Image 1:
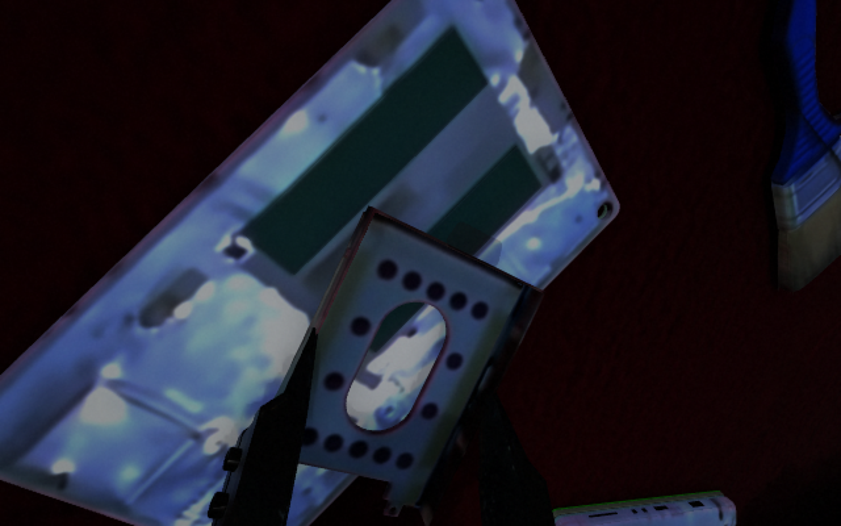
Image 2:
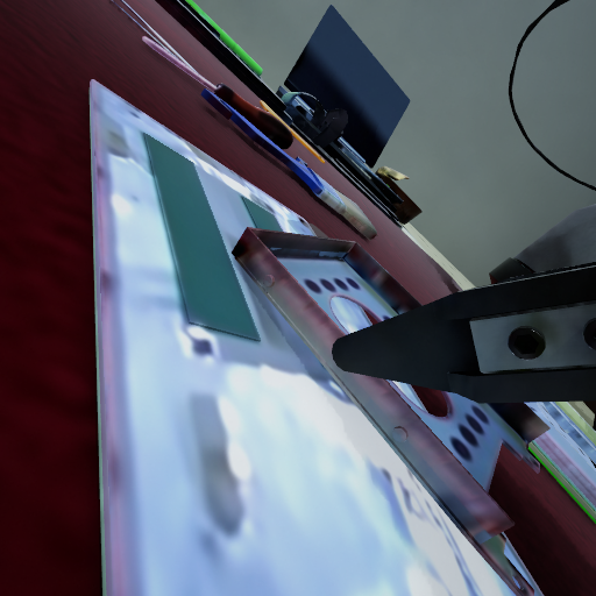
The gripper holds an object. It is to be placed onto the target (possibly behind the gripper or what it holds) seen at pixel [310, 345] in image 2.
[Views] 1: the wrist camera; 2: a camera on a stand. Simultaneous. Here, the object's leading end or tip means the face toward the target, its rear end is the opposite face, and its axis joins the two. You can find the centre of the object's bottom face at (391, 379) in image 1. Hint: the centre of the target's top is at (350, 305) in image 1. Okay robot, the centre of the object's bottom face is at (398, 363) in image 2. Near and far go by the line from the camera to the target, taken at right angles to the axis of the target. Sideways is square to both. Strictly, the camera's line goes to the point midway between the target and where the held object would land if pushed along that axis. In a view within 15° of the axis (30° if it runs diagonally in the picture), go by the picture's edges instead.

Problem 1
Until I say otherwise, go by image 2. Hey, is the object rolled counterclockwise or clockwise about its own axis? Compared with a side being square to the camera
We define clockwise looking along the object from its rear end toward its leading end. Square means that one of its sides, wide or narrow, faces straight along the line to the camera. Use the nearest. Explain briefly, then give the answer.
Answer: Across its leading end, its midline runs from (297, 256) to (537, 513)
Square to the camera, that would run from (291, 256) to (537, 503)
So it's rolled about 5° clockwise
Final answer: Clockwise
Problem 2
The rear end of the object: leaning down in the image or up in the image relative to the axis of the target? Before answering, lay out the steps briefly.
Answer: Leading end at (398, 363)
10 mm back along its center line: (419, 343)
If it were straight, that would be at (422, 345)
The difference has a component of 3.5 px up in the image
At about 3.29 px/mm, that's 3.5 / 3.29 = 1.1 mm
Its rear end leans asin(1.1 / 10) = 6° that way, so its leading end points down in the image
Final answer: Up
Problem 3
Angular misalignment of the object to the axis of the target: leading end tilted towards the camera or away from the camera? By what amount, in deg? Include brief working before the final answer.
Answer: Leading end at (398, 363)
10 mm back along its center line: (419, 343)
If it were straight, that would be at (422, 345)
The difference has a component of 0.8 px towards the camera
At about 0.73 px/mm, that's 0.8 / 0.73 = 1.1 mm
Its rear end leans asin(1.1 / 10) = 6° that way, so its leading end points away from the camera
Final answer: Away, 6 deg
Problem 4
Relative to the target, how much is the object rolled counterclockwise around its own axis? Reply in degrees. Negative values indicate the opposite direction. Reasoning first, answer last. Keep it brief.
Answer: Across its leading end, its midline runs from (297, 256) to (537, 513)
Matched to the target, that would run from (327, 262) to (522, 542)
So it's rolled about 20° counterclockwise
Final answer: 20
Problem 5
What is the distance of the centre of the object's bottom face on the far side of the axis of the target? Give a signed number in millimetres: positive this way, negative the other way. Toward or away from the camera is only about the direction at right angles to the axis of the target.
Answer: 20.7
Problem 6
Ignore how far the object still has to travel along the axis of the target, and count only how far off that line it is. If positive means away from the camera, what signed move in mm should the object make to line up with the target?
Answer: -20.7 mm
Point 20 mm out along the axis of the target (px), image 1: (365, 332)
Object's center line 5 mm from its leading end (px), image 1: (395, 386)
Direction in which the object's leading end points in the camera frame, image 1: [-0.31, -0.21, 0.93]
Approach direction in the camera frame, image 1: [-0.37, -0.34, 0.87]
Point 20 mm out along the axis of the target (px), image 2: (358, 302)
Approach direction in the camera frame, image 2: [-0.67, 0.65, 0.37]
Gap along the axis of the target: 10.8 mm
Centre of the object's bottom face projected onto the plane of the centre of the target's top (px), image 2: (373, 382)
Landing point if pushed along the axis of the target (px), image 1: (383, 363)
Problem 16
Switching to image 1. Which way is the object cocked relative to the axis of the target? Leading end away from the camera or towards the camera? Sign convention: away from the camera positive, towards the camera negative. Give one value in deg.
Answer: 9
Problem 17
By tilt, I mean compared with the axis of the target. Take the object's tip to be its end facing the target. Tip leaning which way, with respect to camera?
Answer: Away from the camera.
